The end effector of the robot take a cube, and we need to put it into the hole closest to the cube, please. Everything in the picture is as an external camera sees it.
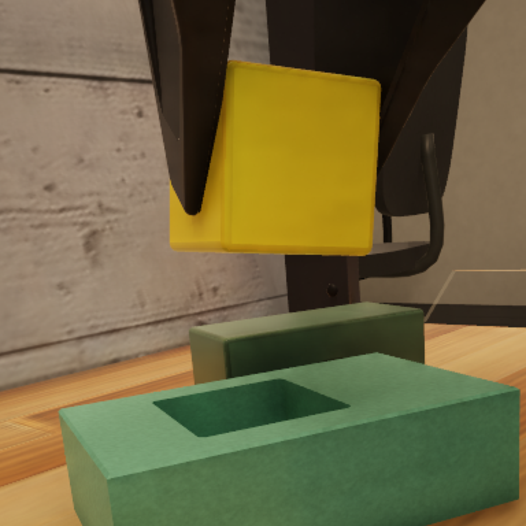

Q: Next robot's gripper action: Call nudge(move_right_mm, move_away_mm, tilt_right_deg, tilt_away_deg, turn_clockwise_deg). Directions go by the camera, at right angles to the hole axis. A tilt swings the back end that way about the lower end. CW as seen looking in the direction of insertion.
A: nudge(-6.3, 2.7, -6, -3, 1)
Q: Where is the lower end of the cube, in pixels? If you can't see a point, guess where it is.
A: [265, 253]
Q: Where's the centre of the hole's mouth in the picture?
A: [245, 404]
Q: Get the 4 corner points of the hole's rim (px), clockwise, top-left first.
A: [150, 401], [280, 378], [353, 406], [199, 438]
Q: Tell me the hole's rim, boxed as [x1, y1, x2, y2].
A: [150, 378, 353, 438]
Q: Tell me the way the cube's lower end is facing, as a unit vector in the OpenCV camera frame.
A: [-0.02, 0.98, 0.21]
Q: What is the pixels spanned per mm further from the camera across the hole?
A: 1.3
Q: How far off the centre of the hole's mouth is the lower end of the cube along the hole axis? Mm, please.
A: 29.3 mm
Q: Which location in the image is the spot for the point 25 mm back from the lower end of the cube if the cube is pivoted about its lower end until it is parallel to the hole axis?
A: [253, 110]
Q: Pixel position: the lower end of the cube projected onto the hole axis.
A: [232, 255]
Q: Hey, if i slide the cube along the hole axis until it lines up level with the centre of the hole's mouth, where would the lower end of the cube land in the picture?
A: [277, 404]
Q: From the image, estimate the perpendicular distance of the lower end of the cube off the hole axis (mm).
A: 6.8 mm
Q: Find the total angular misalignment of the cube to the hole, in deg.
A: 7°
